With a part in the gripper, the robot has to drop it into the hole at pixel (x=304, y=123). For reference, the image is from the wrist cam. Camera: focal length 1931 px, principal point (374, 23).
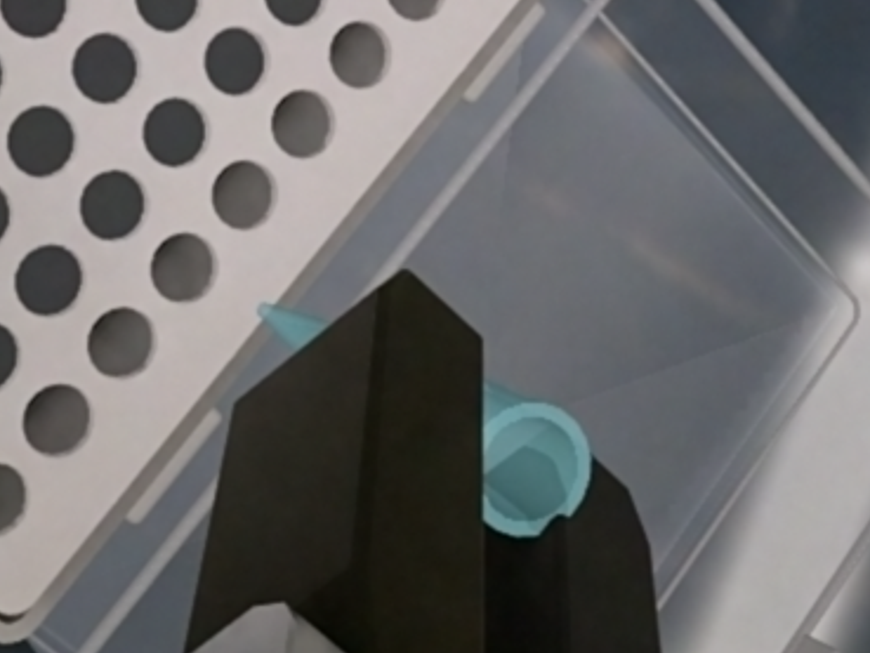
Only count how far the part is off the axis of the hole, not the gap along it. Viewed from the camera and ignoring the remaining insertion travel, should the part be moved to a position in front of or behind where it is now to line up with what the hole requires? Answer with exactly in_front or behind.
behind
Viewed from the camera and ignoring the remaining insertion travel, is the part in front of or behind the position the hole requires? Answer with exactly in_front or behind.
in_front
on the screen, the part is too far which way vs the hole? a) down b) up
a
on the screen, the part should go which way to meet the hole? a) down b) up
b
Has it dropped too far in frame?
Yes
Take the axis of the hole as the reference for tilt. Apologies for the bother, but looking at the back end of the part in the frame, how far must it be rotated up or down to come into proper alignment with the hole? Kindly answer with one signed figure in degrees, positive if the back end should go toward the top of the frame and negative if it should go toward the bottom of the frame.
+3.5°
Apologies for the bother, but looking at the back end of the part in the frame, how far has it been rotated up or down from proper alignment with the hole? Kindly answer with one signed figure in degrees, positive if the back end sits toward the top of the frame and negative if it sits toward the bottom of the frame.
-3.5°
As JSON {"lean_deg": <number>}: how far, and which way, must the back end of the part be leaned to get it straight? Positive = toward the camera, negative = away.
{"lean_deg": -3.3}
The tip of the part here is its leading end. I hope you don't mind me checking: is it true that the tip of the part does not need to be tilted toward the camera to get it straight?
No
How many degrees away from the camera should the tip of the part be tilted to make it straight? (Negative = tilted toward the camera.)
-3.3°
